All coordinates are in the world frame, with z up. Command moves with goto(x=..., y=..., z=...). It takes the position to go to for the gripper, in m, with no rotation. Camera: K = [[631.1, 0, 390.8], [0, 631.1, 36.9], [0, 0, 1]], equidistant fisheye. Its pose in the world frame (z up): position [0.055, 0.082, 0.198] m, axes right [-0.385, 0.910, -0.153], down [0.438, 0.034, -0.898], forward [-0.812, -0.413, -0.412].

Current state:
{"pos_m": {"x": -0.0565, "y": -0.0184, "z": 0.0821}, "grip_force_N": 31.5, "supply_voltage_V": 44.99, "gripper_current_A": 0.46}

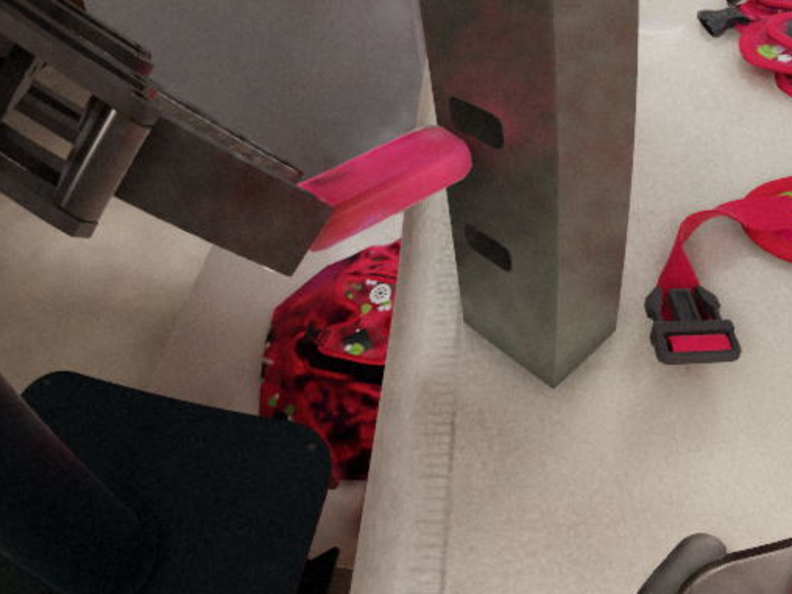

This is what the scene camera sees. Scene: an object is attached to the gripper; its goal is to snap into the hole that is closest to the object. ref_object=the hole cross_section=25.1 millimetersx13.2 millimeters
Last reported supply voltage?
44.99 V
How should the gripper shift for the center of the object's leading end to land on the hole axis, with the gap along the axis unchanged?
goto(x=-0.0539, y=-0.0139, z=0.0905)
